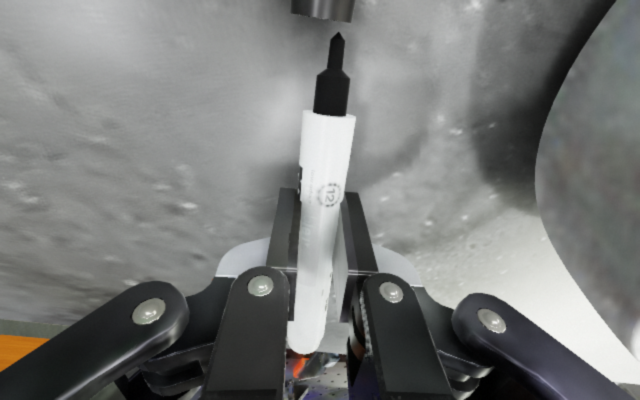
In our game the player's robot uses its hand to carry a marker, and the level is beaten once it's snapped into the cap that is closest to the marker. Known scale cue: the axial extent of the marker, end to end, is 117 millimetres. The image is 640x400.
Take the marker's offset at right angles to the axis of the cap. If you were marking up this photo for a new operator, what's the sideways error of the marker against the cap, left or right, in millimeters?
Right, 5.1 mm
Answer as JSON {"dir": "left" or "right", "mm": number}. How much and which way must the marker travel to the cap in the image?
{"dir": "left", "mm": 5.1}
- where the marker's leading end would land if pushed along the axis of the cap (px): (340, 21)
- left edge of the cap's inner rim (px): (300, 15)
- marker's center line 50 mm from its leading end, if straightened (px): (315, 190)
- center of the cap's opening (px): (321, 18)
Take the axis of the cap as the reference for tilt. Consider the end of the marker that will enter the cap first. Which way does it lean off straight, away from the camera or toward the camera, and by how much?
Away from the camera, 9.7°
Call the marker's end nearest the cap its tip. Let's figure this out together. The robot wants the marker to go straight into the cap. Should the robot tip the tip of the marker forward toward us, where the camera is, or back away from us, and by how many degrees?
Forward toward us, 9.7 degrees.
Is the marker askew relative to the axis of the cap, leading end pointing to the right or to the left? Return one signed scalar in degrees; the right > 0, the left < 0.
-1.7
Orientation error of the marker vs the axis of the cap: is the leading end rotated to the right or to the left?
left
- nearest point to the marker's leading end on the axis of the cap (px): (319, 28)
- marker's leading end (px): (338, 31)
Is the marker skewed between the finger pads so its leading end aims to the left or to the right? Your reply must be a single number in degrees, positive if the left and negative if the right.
-0.7
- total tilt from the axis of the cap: 9.9 degrees
